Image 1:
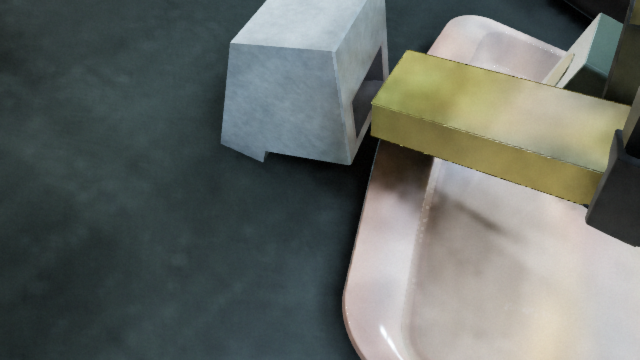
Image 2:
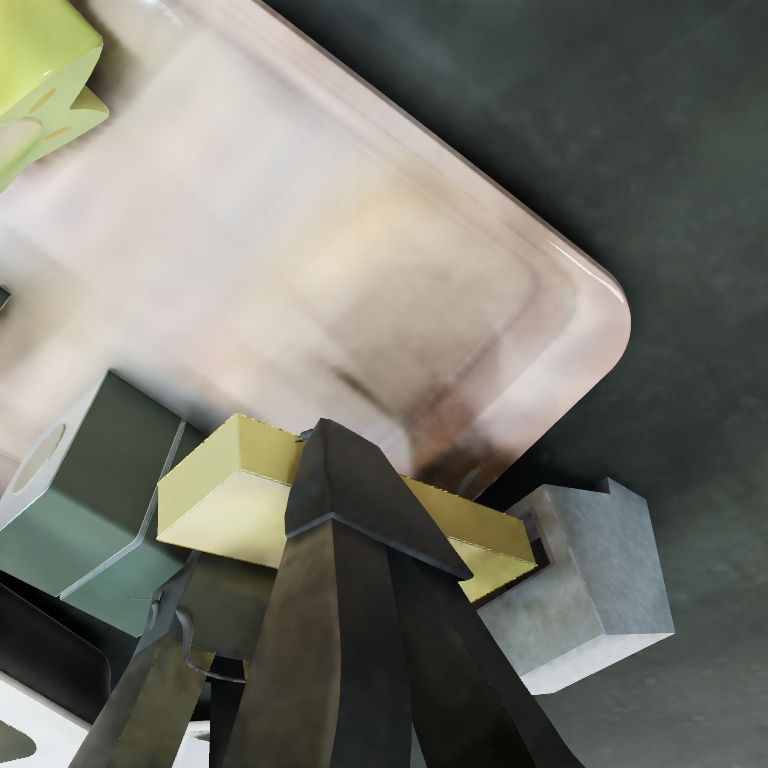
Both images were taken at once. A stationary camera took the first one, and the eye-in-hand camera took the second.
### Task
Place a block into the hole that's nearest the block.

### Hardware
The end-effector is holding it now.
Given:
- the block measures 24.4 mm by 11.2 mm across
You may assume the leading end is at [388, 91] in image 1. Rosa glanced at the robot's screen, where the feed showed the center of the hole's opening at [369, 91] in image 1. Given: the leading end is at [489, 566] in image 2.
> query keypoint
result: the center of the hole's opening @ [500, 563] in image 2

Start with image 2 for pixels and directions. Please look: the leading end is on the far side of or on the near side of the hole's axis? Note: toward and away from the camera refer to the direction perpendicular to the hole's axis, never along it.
Near side
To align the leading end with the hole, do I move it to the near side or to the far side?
Far side
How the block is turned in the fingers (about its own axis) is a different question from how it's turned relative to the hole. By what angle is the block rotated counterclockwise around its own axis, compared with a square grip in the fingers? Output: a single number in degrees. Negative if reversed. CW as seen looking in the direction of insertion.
1
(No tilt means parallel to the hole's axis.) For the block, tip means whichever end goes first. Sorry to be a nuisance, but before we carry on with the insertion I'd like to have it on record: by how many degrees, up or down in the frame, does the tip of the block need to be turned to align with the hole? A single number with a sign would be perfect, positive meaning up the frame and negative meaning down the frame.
+9°
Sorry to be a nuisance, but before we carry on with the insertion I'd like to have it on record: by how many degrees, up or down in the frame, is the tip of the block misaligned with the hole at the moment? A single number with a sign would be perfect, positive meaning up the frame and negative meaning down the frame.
-9°
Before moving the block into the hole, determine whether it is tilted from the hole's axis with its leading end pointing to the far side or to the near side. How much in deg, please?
3 degrees to the far side
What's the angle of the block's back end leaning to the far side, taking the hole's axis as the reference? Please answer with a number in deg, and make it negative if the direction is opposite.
-3
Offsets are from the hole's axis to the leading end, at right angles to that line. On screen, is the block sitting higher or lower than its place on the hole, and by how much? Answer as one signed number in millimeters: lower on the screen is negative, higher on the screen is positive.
-0.9 mm
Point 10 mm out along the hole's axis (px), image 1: [405, 95]
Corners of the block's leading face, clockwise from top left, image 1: [407, 48], [403, 81], [368, 135], [370, 102]
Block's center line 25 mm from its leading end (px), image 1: [482, 118]
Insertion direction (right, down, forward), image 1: [-0.92, -0.17, 0.35]
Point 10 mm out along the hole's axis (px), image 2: [470, 561]
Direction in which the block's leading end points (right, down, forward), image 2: [0.72, 0.33, 0.61]
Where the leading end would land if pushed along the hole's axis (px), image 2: [507, 567]
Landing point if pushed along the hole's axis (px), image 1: [367, 89]
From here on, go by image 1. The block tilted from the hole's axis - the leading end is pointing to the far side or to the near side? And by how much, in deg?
1 degree to the far side
